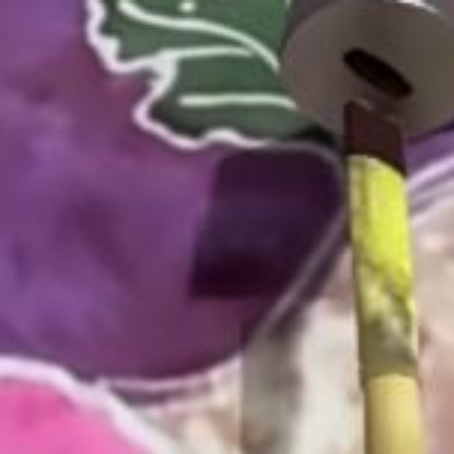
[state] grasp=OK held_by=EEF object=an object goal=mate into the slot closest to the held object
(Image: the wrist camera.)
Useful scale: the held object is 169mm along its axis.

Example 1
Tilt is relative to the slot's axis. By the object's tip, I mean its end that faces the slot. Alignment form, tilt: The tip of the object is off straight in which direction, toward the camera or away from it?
The tip is off straight by 8° toward the camera.

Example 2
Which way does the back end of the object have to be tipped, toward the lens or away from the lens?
Toward the lens

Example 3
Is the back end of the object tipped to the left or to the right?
right

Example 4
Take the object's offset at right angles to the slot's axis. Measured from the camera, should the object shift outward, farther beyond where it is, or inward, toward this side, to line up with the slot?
Inward

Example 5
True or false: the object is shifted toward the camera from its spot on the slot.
False
